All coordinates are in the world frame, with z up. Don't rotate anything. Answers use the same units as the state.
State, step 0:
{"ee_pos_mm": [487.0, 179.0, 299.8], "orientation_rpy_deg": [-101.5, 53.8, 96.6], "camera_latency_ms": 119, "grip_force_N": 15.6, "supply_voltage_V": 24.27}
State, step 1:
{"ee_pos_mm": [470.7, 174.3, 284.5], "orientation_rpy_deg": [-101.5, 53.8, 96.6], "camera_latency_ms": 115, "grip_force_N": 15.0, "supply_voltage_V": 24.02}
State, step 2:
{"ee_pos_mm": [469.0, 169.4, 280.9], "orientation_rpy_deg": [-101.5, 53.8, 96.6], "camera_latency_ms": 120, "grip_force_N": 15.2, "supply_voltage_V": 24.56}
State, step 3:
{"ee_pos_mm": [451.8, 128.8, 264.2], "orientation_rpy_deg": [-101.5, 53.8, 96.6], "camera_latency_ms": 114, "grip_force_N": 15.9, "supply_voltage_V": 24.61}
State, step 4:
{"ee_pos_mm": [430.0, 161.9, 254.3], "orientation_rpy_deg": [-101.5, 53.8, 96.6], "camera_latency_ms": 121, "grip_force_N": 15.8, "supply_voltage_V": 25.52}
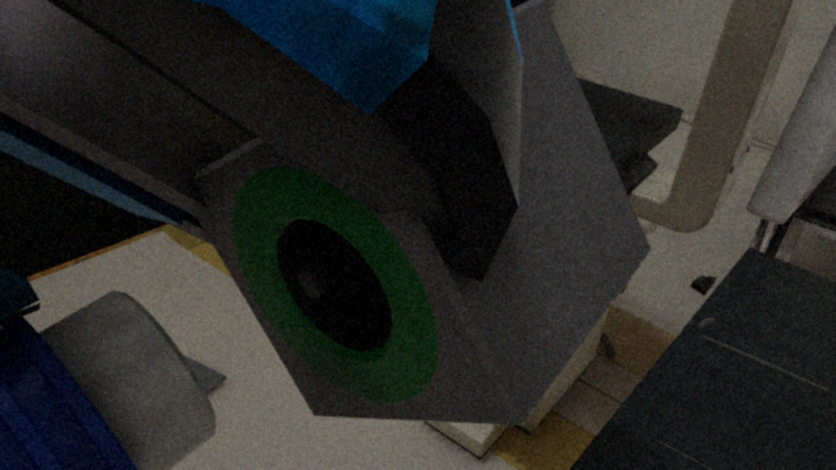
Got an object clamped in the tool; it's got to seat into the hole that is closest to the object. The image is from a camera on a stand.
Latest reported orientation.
[-101.5, 53.8, 96.6]
